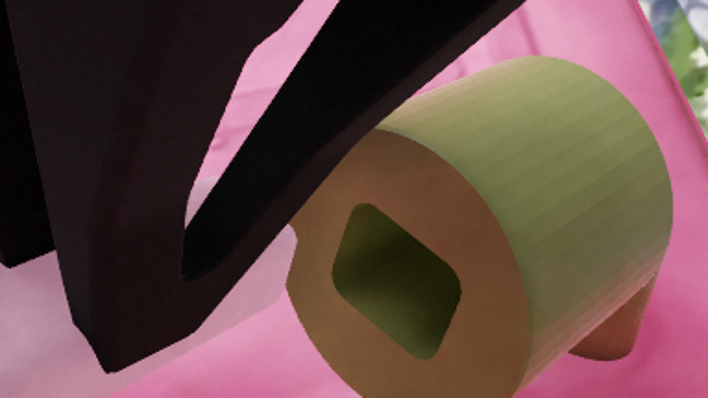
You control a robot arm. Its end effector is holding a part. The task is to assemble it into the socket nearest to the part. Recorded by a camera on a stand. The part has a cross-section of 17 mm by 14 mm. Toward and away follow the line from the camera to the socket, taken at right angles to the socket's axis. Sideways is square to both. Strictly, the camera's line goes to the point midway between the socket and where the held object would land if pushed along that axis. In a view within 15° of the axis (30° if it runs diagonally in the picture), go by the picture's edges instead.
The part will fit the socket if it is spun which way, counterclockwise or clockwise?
clockwise

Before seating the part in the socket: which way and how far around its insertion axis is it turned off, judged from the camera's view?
counterclockwise 2°

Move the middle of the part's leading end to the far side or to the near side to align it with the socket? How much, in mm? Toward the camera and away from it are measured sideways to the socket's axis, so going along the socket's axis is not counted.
near side, 3.9 mm

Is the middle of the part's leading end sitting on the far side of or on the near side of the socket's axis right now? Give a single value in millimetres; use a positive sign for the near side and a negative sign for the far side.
-3.9

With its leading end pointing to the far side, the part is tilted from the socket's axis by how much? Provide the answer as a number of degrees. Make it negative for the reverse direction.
2

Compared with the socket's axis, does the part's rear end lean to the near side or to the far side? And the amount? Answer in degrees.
near side, 2°
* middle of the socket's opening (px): (393, 282)
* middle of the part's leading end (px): (254, 234)
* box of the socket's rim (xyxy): [331, 202, 461, 360]
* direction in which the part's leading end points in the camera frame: [0.48, -0.28, 0.83]
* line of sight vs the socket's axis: 48°
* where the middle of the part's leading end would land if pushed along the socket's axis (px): (329, 199)
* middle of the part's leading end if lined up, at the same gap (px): (323, 324)
